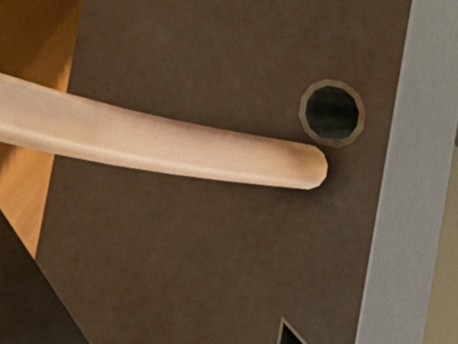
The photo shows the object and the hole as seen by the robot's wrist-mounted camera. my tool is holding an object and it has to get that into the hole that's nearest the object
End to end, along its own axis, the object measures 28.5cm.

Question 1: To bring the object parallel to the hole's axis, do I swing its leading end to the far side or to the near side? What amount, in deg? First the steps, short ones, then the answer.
If it were straight, the object would be seen about 25° from end-on
It's seen about 24° from end-on
Its tail end leans 25 - 24 = 1° to the near side, so its leading end points to the far side
Answer: 1° to the near side

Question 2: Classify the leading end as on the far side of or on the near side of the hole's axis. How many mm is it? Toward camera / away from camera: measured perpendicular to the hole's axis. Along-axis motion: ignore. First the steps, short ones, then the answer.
Leading end at (307, 166), hole at (331, 113)
Gap along the axis ≈ 3.9 mm
Pushed straight in, it lands at (315, 166)
Its miss has a component of 14.9 px to the far side
Scale that way ≈ 4.58 px/mm
Offset = 14.9 / 4.58 = 3.3 mm
Answer: 3.3 mm to the far side

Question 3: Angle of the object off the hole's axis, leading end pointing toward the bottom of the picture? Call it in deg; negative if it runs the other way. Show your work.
Leading end at (307, 166)
50 mm back along its center line: (182, 150)
If it were straight, that would be at (177, 166)
The difference has a component of 16.4 px toward the top of the picture
At about 6.27 px/mm, that's 16.4 / 6.27 = 2.6 mm
Its tail end leans asin(2.6 / 50) = 3° that way, so its leading end points toward the bottom of the picture
Answer: 3

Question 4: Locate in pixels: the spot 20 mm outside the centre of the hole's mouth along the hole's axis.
(288, 109)
